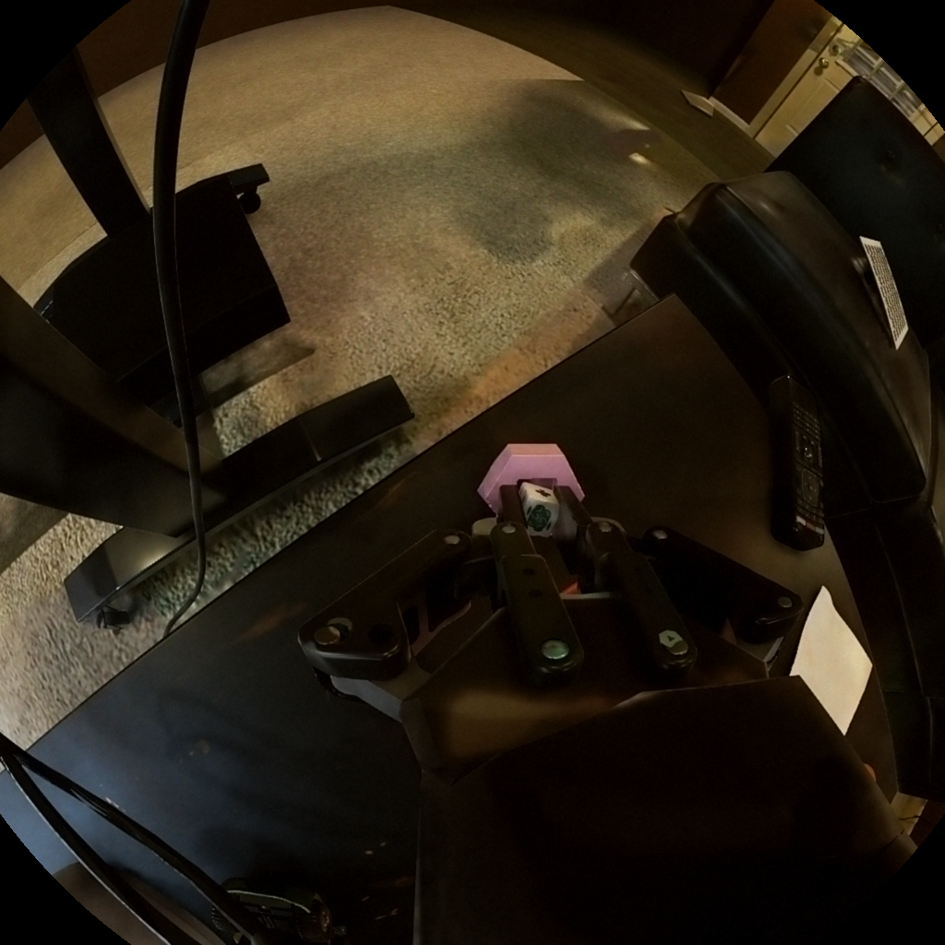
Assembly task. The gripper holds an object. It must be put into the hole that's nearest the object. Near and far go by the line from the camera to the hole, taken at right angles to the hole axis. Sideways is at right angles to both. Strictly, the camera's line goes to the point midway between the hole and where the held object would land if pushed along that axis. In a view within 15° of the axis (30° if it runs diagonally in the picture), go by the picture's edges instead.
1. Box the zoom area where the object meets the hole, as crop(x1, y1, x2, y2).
crop(480, 450, 580, 550)
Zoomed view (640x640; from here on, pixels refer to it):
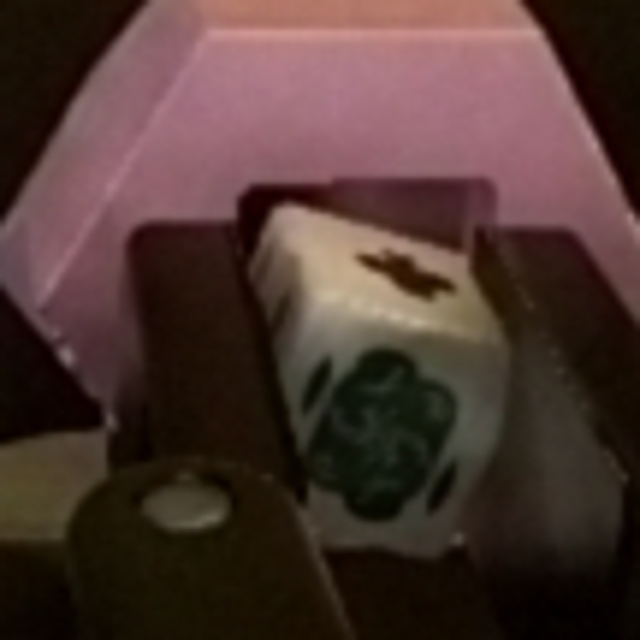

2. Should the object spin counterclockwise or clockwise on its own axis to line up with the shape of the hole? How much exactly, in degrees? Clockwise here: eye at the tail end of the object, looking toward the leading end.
19 degrees counterclockwise

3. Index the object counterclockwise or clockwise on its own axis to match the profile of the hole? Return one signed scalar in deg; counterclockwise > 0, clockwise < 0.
+19

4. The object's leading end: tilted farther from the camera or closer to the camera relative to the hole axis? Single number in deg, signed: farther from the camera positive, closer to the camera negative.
-1

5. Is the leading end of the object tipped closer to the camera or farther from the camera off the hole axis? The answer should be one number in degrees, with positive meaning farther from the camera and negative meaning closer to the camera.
-1

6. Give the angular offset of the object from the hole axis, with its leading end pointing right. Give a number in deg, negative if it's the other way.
0
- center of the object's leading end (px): (339, 329)
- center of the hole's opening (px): (361, 303)
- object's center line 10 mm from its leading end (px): (362, 393)
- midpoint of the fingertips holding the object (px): (346, 358)
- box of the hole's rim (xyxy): [225, 176, 499, 426]
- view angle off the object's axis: 27 degrees
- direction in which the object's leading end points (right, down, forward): [-0.01, -0.36, 0.93]
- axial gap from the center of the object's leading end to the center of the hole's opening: 2.0 mm
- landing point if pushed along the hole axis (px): (335, 317)
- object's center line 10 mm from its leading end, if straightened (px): (362, 391)
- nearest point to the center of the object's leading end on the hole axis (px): (365, 314)
